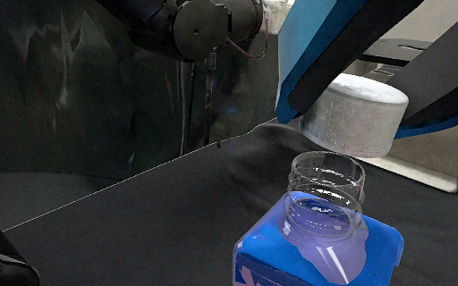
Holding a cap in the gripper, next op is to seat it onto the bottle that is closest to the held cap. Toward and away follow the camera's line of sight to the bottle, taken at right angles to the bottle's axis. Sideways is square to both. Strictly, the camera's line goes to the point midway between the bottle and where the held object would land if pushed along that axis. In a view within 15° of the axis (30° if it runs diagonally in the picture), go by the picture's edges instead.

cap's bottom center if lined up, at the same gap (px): (333, 135)
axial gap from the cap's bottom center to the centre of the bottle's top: 16.8 mm
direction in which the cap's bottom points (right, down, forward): [-0.14, 0.87, 0.48]
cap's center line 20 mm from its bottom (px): (357, 93)
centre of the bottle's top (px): (327, 166)
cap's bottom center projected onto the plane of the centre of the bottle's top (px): (336, 166)
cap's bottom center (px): (342, 134)
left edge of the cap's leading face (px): (299, 122)
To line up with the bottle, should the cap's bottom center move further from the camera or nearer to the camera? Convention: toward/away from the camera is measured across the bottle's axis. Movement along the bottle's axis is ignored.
nearer
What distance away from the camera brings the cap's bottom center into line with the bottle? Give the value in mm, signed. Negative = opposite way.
-2.0
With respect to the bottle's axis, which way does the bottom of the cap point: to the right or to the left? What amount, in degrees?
left, 7°
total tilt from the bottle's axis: 8°
